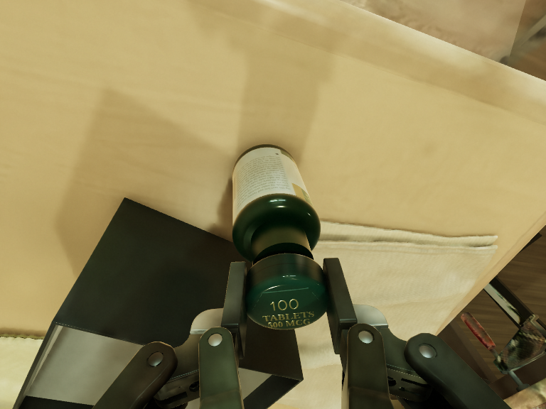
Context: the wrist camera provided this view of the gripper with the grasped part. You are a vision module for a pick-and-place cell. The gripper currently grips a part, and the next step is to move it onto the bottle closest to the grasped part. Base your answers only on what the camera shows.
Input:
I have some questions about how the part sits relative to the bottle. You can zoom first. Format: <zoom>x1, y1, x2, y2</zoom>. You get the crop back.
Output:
<zoom>220, 210, 340, 330</zoom>
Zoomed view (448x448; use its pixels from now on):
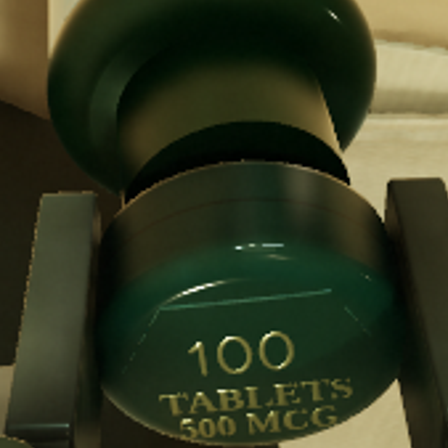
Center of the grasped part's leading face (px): [242, 262]
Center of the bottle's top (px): [238, 208]
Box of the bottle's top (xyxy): [122, 120, 351, 287]
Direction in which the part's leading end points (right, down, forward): [-0.04, -0.58, 0.81]
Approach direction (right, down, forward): [-0.12, -0.55, 0.83]
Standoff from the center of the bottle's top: 3.9 mm
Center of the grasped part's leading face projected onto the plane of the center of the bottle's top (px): [238, 240]
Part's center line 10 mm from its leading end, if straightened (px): [254, 323]

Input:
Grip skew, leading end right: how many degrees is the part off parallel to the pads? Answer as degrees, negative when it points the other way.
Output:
-2

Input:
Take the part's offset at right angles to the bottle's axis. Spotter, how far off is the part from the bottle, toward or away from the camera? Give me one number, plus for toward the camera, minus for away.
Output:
-6.1 mm

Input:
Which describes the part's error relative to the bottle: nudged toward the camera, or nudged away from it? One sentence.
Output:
It's nudged away from the camera.

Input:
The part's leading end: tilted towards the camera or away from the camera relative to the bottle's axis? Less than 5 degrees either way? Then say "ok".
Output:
ok

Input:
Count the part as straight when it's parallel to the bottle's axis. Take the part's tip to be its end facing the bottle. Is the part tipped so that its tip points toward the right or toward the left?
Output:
Its tip points toward the right.

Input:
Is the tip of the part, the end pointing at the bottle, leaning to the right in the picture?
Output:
Yes
